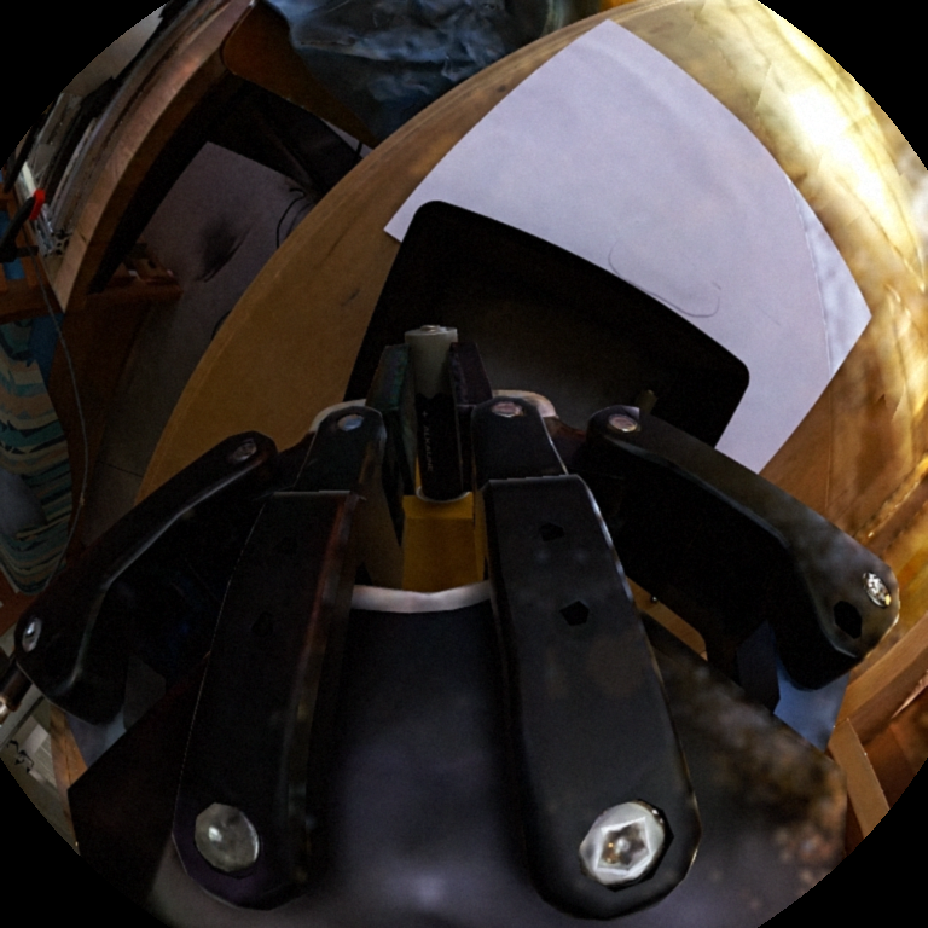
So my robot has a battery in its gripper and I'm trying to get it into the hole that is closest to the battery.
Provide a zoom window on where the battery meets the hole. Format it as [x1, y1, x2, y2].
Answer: [300, 300, 540, 540]
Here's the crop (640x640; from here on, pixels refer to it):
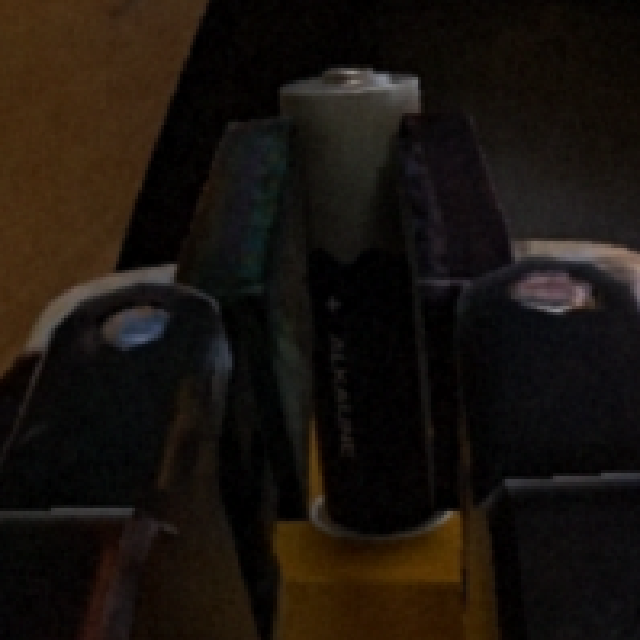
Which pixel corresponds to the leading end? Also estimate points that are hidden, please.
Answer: (383, 504)
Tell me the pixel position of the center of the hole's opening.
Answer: (382, 506)
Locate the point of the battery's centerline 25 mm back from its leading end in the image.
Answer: (365, 304)
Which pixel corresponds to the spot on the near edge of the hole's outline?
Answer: (385, 536)
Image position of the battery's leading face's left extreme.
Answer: (324, 509)
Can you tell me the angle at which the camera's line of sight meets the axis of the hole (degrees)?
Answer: 64.7
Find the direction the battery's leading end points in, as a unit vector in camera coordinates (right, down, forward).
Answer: [0.05, 0.89, 0.45]
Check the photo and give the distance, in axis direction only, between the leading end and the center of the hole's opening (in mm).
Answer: 2.6
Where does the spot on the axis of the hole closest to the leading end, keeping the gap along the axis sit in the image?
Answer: (381, 487)
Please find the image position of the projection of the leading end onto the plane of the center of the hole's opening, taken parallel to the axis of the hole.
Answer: (384, 523)
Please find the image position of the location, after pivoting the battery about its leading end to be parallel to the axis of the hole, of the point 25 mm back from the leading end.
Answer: (367, 298)
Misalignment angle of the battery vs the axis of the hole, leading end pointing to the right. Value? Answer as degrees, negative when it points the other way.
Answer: 0.4
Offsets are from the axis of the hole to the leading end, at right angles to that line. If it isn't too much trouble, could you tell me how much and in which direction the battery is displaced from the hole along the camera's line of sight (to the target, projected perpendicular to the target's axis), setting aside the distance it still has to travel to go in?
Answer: 4.9 mm toward the camera
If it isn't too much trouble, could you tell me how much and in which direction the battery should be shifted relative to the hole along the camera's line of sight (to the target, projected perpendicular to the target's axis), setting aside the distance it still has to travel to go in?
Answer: 4.9 mm away from the camera
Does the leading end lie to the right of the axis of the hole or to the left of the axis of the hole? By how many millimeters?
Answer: 0.1 mm right
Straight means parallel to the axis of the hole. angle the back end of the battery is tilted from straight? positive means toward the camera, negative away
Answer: +4.9°
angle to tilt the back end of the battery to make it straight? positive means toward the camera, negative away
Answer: -4.9°
